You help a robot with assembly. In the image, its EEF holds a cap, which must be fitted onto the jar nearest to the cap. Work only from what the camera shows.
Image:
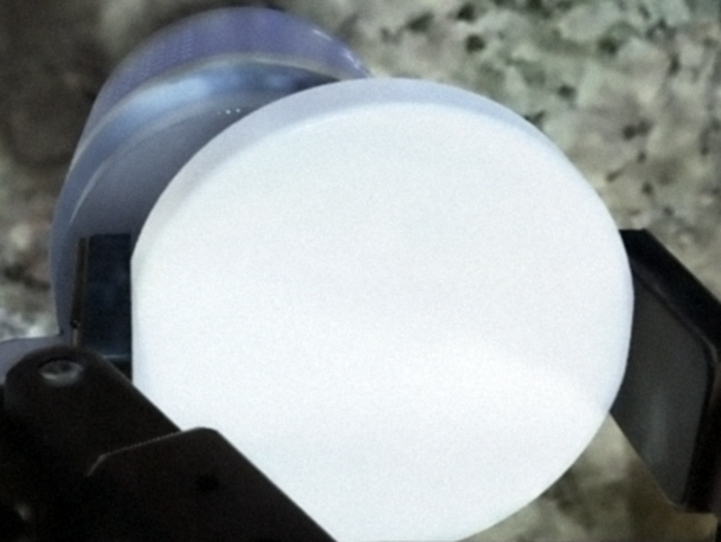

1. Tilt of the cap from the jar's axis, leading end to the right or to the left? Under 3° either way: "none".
none
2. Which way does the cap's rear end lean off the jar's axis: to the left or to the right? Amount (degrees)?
Right, 1°
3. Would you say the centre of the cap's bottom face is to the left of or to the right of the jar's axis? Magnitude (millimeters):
Right, 15 mm
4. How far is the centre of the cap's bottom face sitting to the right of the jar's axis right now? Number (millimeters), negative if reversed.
15
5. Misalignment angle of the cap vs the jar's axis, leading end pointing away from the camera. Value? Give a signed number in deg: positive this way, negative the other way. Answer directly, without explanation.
-3
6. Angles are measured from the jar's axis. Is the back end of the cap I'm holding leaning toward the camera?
No.
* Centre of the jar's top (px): (252, 301)
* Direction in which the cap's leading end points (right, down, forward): [0.02, -0.38, 0.93]
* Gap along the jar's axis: 10 mm
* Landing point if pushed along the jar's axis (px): (352, 285)
